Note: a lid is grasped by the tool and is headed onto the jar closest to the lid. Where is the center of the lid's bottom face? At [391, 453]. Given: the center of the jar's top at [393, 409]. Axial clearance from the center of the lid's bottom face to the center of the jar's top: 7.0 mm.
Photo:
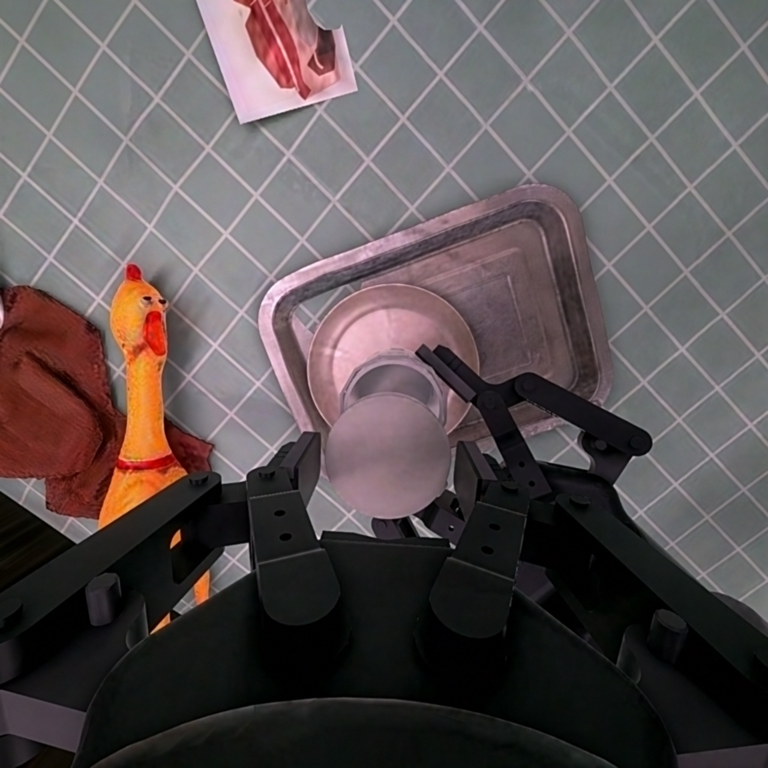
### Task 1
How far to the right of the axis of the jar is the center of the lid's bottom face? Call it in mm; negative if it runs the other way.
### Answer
-0.6
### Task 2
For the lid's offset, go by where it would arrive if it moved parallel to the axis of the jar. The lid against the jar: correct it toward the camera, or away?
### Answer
toward the camera
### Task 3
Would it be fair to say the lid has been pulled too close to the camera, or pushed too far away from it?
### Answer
pushed
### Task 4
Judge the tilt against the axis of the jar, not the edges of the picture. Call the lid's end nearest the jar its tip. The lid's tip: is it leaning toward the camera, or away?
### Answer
away
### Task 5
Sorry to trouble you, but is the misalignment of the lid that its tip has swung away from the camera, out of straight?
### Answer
Yes
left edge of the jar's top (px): [343, 409]
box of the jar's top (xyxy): [344, 359, 443, 455]
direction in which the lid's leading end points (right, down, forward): [0.03, -0.08, 1.00]
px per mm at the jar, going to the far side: 2.1
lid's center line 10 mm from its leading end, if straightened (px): [391, 462]
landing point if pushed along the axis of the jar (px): [391, 447]
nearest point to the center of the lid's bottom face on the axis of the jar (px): [393, 413]
